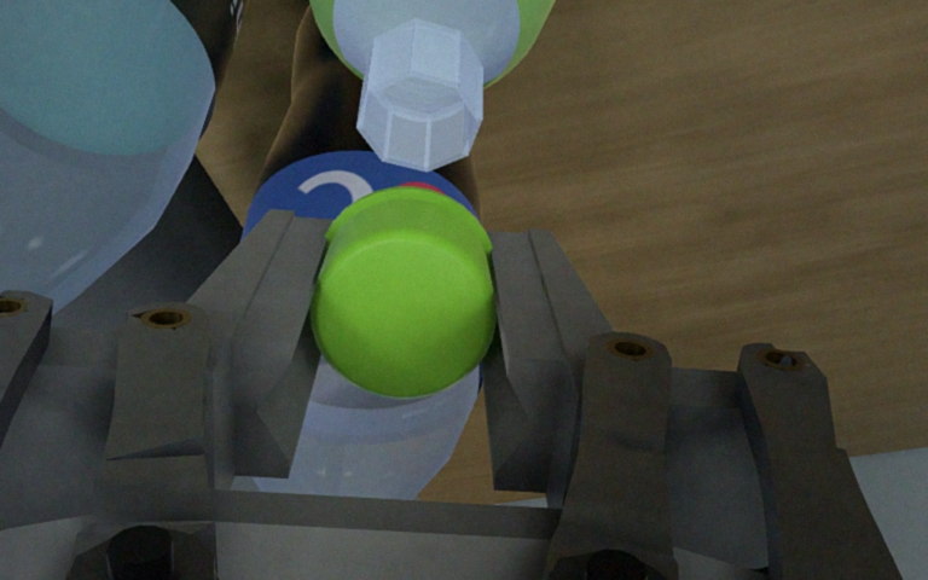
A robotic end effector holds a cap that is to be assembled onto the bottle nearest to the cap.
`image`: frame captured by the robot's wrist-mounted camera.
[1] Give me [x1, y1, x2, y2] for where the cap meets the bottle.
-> [190, 0, 670, 480]
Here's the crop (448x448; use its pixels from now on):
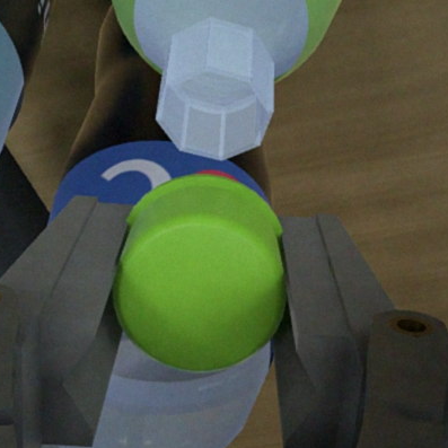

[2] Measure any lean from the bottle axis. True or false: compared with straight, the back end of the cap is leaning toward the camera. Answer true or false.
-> true

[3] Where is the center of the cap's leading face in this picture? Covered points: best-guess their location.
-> [202, 256]

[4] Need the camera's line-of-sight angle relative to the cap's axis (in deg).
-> 19°

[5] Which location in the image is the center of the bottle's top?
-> [214, 115]

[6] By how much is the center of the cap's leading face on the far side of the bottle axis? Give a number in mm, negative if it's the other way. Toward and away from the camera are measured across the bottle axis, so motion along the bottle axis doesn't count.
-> +1.7

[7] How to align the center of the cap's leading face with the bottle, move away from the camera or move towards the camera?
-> towards

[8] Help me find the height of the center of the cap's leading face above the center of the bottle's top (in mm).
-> 42.4 mm

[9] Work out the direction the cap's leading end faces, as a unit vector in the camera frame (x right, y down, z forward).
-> [-0.03, -0.34, 0.94]

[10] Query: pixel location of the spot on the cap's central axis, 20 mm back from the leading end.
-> [200, 293]

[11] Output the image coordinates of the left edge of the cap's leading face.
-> [118, 249]

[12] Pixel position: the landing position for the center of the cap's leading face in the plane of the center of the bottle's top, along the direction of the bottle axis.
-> [213, 121]

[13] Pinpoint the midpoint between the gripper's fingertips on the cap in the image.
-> [203, 259]

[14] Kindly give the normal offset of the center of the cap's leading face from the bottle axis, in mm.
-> 1.7 mm
